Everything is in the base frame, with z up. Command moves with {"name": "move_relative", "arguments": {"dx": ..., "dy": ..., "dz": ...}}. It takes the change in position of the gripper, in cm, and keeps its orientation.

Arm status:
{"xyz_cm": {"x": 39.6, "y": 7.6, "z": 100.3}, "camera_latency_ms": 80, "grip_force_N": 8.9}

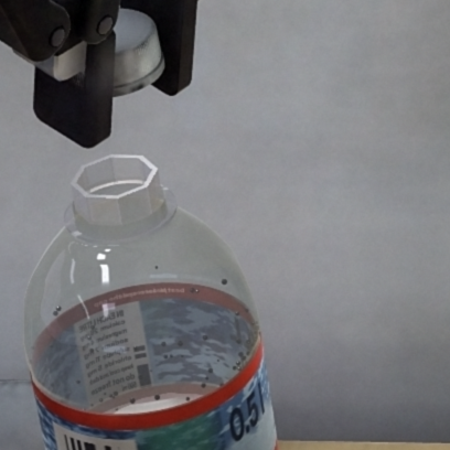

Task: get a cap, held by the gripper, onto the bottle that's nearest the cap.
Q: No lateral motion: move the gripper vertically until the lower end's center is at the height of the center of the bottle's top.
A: {"name": "move_relative", "arguments": {"dx": 0.0, "dy": 0.0, "dz": -2.8}}
